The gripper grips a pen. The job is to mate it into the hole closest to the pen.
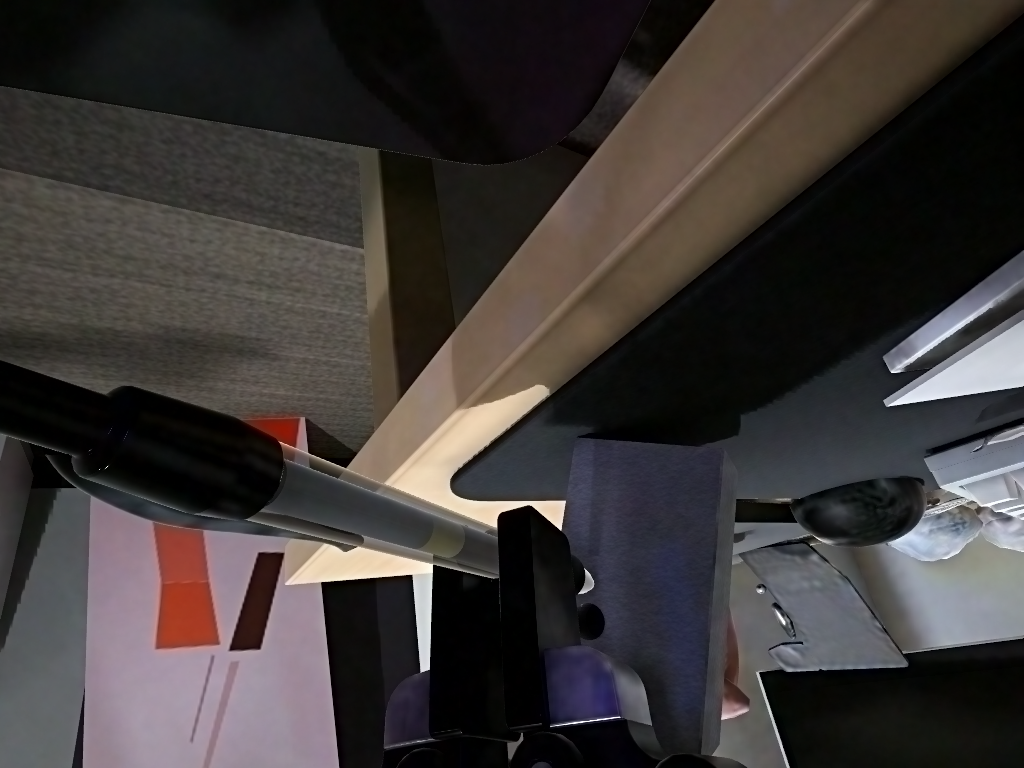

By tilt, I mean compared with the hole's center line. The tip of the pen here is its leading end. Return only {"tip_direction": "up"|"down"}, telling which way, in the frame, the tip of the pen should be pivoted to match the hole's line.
{"tip_direction": "up"}

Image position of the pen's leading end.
(588, 583)

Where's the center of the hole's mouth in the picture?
(588, 621)

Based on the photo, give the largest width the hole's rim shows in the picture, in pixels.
38

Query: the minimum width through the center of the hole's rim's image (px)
32

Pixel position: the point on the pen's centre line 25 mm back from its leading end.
(554, 572)

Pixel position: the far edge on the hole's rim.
(572, 621)

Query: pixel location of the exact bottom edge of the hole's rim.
(589, 640)

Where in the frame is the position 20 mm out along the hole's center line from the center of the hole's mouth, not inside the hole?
(561, 623)

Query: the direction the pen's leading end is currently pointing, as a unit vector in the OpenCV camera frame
[0.45, 0.40, 0.80]

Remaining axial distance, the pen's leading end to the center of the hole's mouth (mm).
1.8 mm

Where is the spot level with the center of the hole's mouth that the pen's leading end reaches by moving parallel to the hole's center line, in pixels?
(590, 583)

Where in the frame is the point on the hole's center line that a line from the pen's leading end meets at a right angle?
(586, 621)
